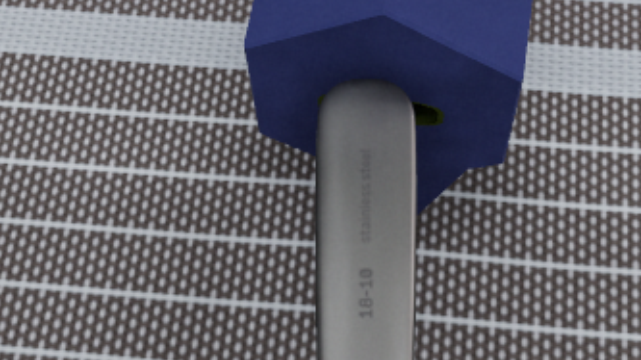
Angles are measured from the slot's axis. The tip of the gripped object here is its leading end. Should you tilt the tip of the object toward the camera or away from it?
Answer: toward
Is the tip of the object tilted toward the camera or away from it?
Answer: away
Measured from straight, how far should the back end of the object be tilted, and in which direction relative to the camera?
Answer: 4°, away from the camera
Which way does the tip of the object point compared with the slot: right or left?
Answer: Left
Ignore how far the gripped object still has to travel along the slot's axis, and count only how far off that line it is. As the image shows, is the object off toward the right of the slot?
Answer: No
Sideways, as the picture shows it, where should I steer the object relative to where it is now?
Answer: Further right
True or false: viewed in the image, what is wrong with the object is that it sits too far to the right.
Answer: False
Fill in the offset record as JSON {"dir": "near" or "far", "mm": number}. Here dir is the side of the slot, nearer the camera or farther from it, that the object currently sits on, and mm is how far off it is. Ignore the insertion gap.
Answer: {"dir": "near", "mm": 6.9}
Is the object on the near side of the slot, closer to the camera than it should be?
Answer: Yes
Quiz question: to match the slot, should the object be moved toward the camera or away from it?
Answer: Away from it
